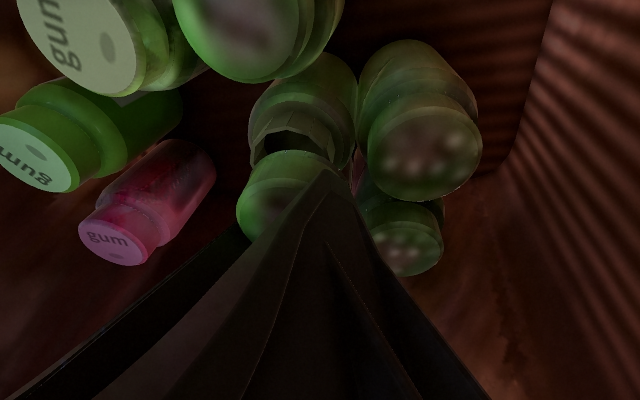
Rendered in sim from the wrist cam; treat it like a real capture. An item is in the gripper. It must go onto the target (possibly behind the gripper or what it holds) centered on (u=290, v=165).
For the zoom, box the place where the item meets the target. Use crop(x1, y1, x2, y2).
crop(220, 90, 400, 270)
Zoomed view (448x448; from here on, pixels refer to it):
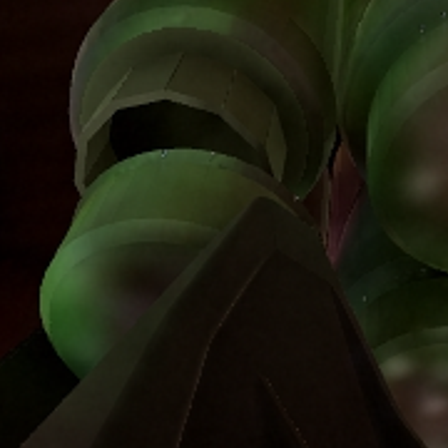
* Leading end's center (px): [197, 263]
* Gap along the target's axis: 8.0 mm
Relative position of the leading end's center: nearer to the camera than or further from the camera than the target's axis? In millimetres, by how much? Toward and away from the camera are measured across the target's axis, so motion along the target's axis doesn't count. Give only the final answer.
Further, 6.0 mm
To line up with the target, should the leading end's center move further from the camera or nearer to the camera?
Nearer
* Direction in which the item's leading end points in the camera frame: [0.12, -0.63, 0.76]
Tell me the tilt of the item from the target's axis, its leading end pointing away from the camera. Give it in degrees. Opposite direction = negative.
0
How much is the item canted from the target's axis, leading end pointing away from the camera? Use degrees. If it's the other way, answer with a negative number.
0
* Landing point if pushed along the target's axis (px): [206, 232]
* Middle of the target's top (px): [174, 188]
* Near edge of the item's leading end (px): [237, 158]
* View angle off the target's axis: 35°
